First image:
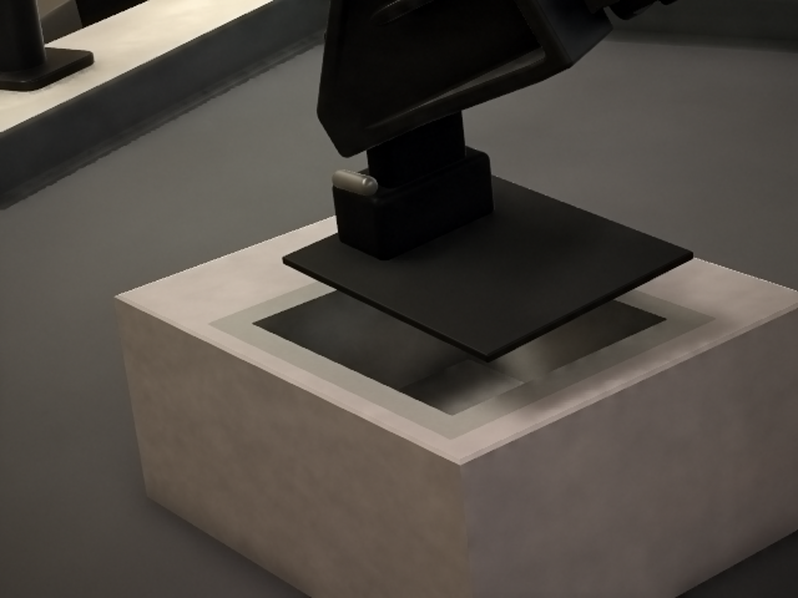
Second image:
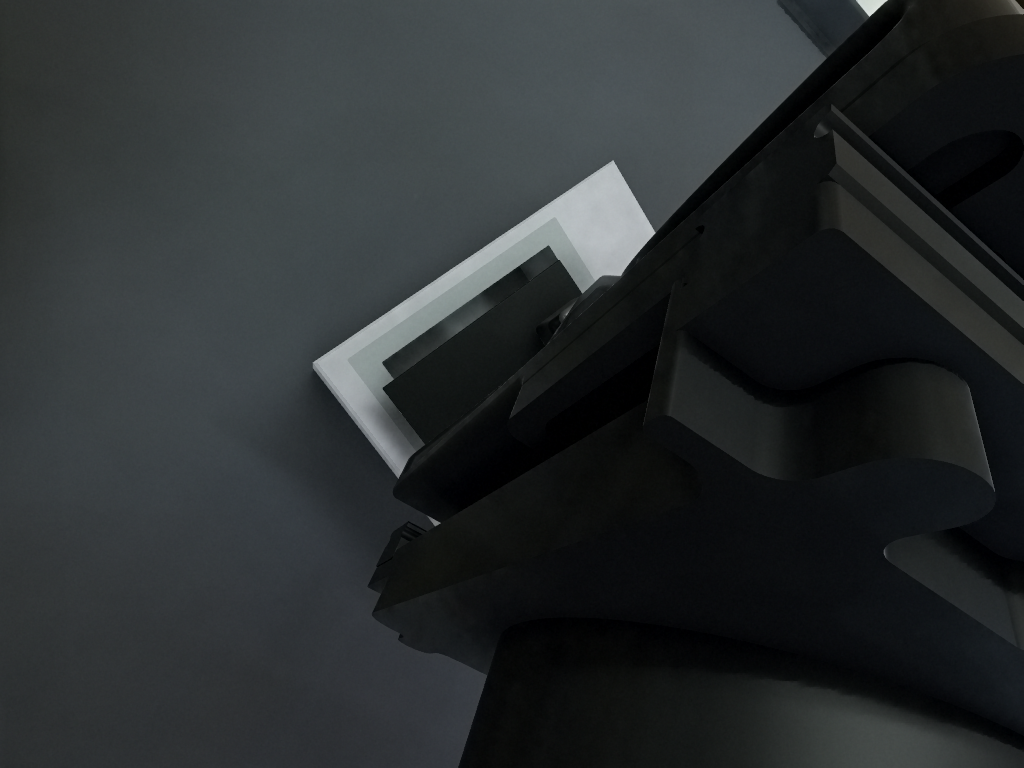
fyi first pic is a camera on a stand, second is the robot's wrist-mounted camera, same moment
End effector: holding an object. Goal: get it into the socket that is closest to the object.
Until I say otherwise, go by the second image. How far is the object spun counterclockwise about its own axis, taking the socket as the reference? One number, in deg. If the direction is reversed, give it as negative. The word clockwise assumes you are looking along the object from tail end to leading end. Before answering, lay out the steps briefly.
Across its leading end, its midline runs from [473, 321] to [579, 468]
Matched to the socket, that would run from [474, 320] to [578, 468]
So it's rolled about 0°
So: 0
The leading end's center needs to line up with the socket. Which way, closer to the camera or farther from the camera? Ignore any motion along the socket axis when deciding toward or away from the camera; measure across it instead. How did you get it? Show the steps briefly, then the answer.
The second image: leading end at [527, 396], socket at [519, 374]
The first image: leading end at [483, 261], socket at [454, 321]
Let g be the gap along the axis, d the offset away from the second image's camera, and s the offset downward in the second image
s ≈ 7.6 mm
In the second image it looks 2.2 mm out along the axis: 0.36 g + 0.93 d - 0.05 s = 2.2
In the first image it looks 12.5 mm out along the axis: 0.92 g + 0.4 d + 0.01 s = 12.5
Solving: g = 14.8 mm, d = -2.9 mm
So: Farther
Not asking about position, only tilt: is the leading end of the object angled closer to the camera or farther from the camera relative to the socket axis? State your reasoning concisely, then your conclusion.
If it were straight, the object would be seen about 22° from end-on
It's seen about 17° from end-on
Its tail end leans 22 - 17 = 5° closer to the camera, so its leading end points farther from the camera
So: Farther
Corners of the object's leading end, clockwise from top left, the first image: [282, 264], [480, 176], [694, 259], [488, 364]
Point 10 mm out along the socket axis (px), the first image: [450, 280]
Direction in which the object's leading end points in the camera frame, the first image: [0.11, 0.88, 0.46]
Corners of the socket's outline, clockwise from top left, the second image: [381, 362], [548, 244], [636, 384], [489, 509]
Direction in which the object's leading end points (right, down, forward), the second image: [-0.27, 0.01, 0.96]
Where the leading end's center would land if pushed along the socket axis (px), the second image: [512, 395]
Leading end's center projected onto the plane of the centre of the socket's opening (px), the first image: [489, 322]
